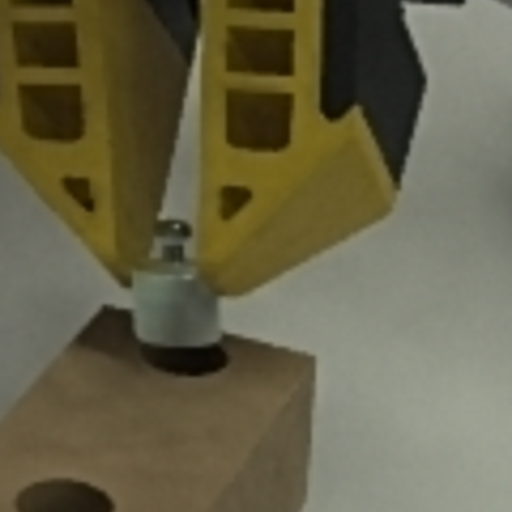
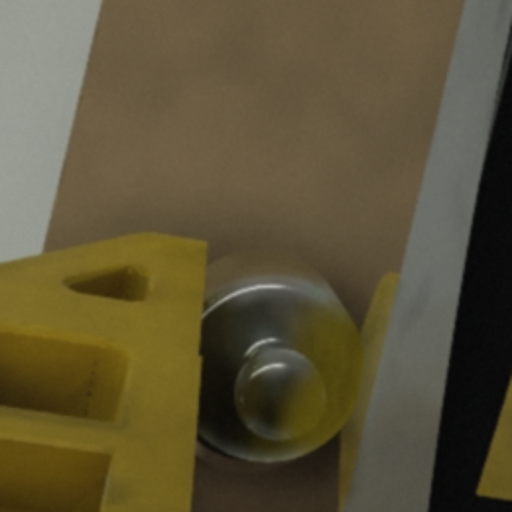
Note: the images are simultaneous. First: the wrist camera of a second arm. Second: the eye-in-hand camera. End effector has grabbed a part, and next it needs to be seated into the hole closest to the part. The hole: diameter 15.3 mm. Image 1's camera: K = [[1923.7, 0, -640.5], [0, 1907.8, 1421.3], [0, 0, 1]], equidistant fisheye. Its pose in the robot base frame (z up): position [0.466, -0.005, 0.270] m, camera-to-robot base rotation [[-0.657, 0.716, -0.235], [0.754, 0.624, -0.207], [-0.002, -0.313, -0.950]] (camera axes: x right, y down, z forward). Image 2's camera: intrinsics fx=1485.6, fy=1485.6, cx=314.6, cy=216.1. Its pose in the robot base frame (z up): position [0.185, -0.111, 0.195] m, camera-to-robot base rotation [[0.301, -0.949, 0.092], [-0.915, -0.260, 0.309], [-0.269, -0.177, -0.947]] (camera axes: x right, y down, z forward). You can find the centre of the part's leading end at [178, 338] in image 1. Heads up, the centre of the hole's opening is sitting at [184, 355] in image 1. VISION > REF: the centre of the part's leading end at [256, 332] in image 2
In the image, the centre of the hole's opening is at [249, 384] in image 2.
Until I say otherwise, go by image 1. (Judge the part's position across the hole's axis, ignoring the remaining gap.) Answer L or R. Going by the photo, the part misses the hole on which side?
L
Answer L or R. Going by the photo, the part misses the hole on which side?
L
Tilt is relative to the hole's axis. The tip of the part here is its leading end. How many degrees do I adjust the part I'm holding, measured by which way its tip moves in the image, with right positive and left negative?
-3°
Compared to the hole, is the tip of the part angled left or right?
Right.
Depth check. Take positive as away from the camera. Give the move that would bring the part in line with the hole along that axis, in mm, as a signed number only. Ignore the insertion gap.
+4.3
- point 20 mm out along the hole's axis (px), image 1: [185, 254]
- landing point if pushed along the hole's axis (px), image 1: [177, 366]
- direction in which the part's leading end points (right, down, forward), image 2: [-0.12, -0.15, 0.98]
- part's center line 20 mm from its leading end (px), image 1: [171, 226]
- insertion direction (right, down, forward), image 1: [0.25, 0.50, 0.83]
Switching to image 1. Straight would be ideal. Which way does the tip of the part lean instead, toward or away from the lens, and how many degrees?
Toward the lens, 14°
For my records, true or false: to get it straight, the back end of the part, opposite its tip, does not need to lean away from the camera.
True
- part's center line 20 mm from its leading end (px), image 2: [280, 396]
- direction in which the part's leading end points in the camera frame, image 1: [0.21, 0.69, 0.69]
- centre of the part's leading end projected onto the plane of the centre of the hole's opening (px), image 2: [256, 333]
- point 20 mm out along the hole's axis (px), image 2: [248, 391]
